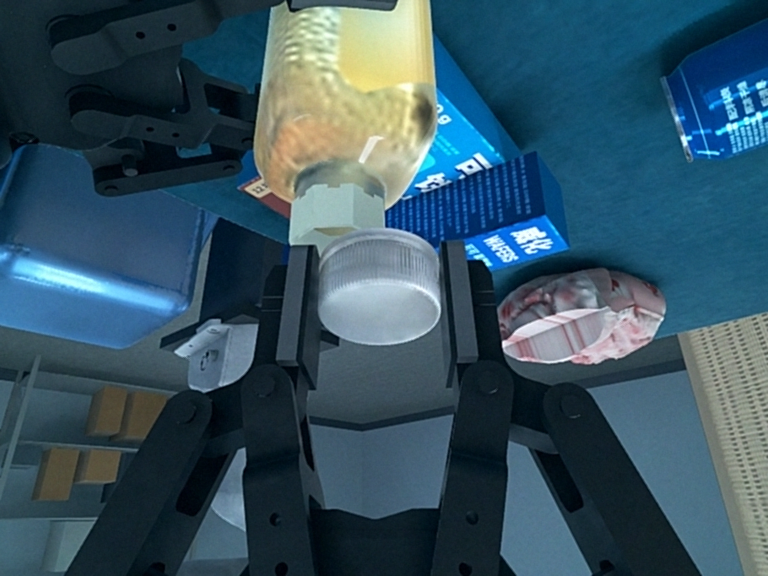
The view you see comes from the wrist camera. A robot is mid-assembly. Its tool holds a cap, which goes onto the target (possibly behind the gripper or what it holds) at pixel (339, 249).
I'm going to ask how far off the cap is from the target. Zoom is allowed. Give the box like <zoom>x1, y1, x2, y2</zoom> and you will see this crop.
<zoom>180, 50, 510, 380</zoom>
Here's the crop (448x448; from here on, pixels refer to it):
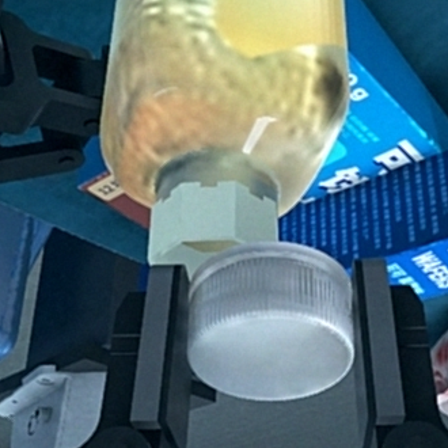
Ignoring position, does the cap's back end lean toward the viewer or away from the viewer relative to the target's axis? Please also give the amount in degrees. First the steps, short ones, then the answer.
Leading end at [270, 295]
10 mm back along its center line: [270, 331]
If it were straight, that would be at [271, 335]
The difference has a component of 3.3 px toward the viewer
At about 1.89 px/mm, that's 3.3 / 1.89 = 1.7 mm
Its back end leans asin(1.7 / 10) = 10° that way, so its leading end points away from the viewer
=> Toward, 10°
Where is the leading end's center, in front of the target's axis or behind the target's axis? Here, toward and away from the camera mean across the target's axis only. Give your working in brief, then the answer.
Leading end at [270, 295], target at [216, 270]
Gap along the axis ≈ 7.4 mm
Pushed straight on, it lands at [270, 266]
Its miss has a component of 4.7 px toward the viewer
Scale that way ≈ 2.15 px/mm
Offset = 4.7 / 2.15 = 2.2 mm
=> In front
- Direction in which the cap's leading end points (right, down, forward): [-0.01, -0.82, 0.58]
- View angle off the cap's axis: 52°
